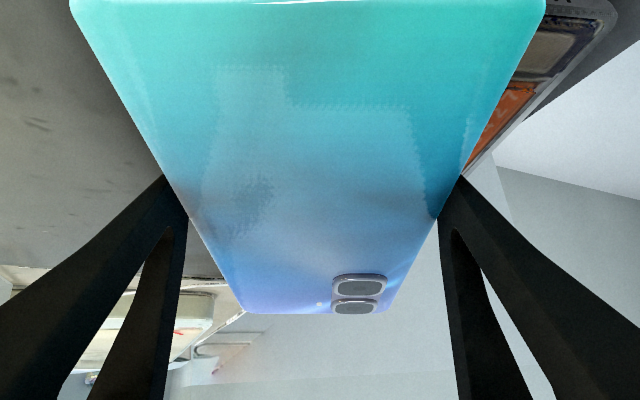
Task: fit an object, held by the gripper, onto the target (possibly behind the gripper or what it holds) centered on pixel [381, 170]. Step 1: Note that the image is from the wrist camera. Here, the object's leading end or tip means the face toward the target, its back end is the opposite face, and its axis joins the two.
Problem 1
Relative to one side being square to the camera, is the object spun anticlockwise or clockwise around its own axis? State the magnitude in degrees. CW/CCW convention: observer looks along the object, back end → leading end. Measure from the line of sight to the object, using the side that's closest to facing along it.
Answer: 1° anticlockwise
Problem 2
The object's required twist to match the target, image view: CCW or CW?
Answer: CW
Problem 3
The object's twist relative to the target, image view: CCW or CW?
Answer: CCW
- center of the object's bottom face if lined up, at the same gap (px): (391, 231)
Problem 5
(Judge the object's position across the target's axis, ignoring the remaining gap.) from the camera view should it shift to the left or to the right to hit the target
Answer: to the right
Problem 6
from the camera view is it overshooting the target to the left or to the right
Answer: to the left
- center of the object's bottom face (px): (313, 237)
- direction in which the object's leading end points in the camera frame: [0.00, -0.85, 0.53]
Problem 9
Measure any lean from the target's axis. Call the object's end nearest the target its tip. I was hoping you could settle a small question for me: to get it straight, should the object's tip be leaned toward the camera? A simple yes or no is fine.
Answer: Yes
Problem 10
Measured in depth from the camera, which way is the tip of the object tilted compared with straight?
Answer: Away from the camera
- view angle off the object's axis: 63°
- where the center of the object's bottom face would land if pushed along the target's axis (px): (310, 175)
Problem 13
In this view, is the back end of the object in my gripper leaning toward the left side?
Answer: Yes
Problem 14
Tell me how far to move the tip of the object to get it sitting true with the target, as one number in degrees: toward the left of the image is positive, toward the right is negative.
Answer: 3°
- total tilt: 7°
